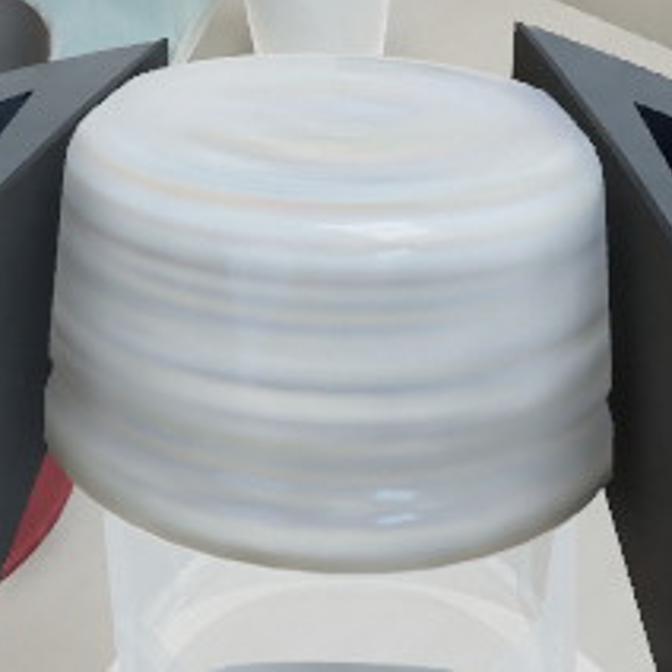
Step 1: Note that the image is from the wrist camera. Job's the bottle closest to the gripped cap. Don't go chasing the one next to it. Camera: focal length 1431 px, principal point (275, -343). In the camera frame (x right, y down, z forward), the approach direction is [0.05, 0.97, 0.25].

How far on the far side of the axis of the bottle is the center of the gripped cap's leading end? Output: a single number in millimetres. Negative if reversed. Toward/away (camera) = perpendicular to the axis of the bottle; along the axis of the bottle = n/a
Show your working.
Bottom at (329, 405), bottle at (336, 517)
Gap along the axis ≈ 11.8 mm
Pushed straight on, it lands at (336, 539)
Its miss has a component of 21.9 px to the near side
Scale that way ≈ 11.35 px/mm
Offset = 21.9 / 11.35 = 1.9 mm
Final answer: -1.9
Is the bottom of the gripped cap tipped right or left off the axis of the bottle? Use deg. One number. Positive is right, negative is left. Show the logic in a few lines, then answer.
Bottom at (329, 405)
20 mm back along its center line: (334, 124)
If it were straight, that would be at (317, 161)
The difference has a component of 19.4 px right
At about 14.28 px/mm, that's 19.4 / 14.28 = 1.4 mm
Its top leans asin(1.4 / 20) = 4° that way, so its bottom points left
Final answer: -4
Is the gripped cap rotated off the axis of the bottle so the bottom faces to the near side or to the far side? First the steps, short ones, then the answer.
If it were straight, the gripped cap would be seen about 48° from end-on
It's seen about 64° from end-on
Its top leans 64 - 48 = 16° to the far side, so its bottom points to the near side
Final answer: near side
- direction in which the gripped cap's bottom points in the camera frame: [-0.02, 1.00, -0.03]
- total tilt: 17 degrees
